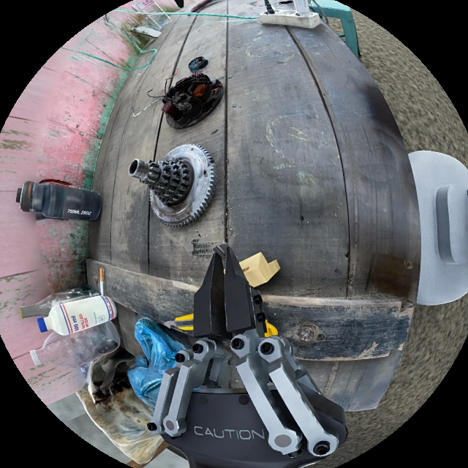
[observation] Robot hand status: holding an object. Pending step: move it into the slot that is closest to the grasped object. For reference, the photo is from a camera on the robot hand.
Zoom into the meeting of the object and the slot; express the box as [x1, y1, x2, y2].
[190, 210, 290, 310]
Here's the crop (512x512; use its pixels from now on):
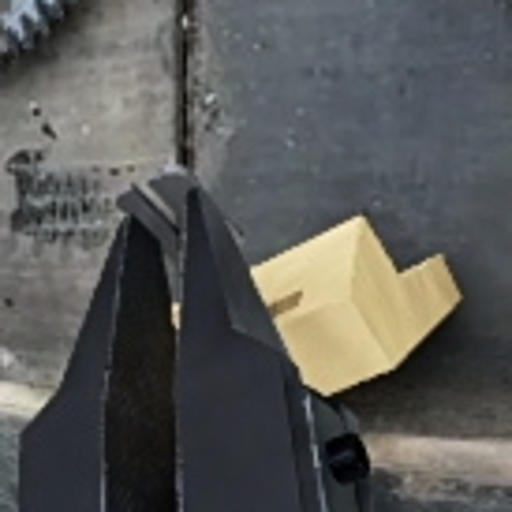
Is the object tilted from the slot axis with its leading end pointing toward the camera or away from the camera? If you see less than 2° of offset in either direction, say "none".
away
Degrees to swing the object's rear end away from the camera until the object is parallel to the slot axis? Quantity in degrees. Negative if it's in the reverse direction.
+27
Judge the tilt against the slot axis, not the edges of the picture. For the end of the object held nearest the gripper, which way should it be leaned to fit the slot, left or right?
right
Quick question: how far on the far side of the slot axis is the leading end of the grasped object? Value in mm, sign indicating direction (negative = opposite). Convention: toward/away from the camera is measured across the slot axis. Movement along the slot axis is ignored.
+0.4
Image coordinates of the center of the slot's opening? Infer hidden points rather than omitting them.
[258, 316]
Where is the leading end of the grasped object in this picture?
[216, 256]
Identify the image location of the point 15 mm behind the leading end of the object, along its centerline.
[159, 197]
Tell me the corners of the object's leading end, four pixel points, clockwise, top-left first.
[185, 265], [248, 238], [248, 246], [185, 273]
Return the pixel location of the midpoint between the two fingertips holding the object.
[171, 197]
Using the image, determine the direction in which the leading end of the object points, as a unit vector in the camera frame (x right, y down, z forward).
[0.51, 0.62, 0.59]
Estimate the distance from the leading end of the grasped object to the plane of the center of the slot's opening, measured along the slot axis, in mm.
11.3 mm
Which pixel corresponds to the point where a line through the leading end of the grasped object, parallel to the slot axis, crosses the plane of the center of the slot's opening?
[256, 316]
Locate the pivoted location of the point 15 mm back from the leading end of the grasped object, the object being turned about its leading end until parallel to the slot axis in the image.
[160, 171]
